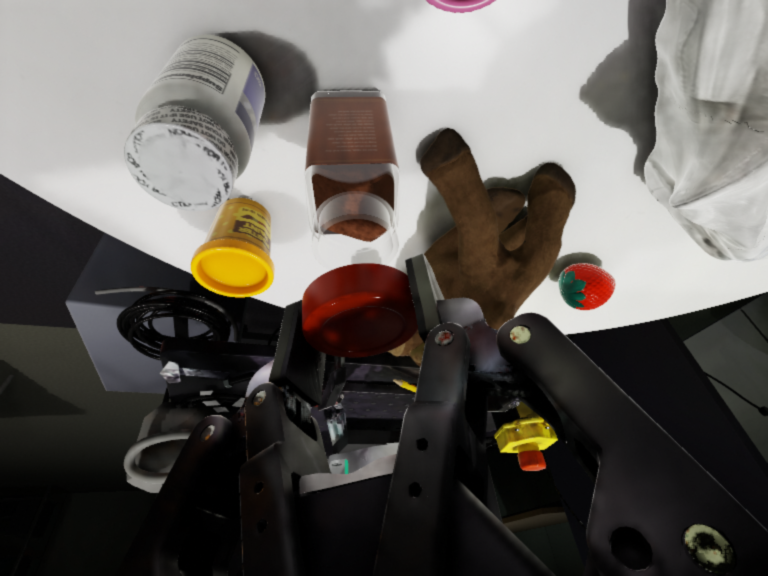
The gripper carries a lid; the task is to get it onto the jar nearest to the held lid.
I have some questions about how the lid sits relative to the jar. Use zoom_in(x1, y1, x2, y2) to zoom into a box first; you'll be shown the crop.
zoom_in(240, 160, 450, 370)
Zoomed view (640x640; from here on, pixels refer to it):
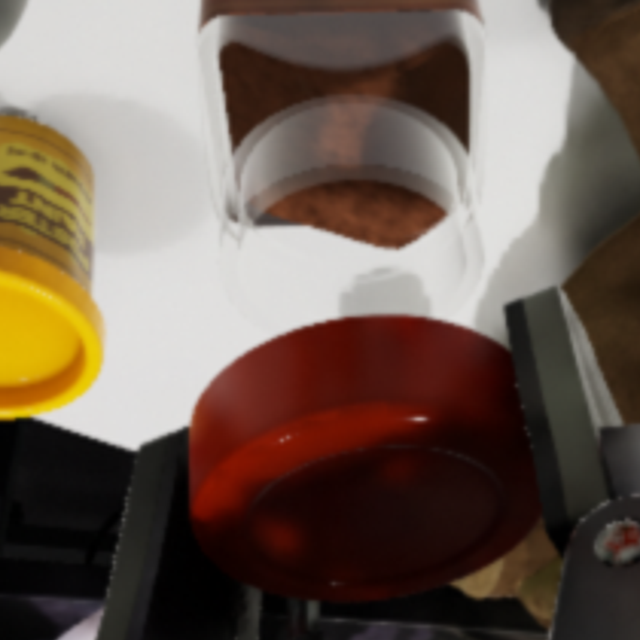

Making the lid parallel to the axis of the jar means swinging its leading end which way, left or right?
Right

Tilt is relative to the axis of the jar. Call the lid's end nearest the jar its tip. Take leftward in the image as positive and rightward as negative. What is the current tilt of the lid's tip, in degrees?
3°

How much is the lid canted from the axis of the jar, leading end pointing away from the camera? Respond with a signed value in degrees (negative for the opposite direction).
-1

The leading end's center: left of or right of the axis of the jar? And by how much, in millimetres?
Right, 0.4 mm
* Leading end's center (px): (365, 428)
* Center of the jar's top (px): (353, 268)
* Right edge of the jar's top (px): (486, 261)
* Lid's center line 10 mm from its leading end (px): (374, 494)
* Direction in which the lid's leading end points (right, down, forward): [-0.14, -0.79, 0.60]
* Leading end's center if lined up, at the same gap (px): (362, 428)
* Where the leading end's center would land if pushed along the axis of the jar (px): (356, 267)
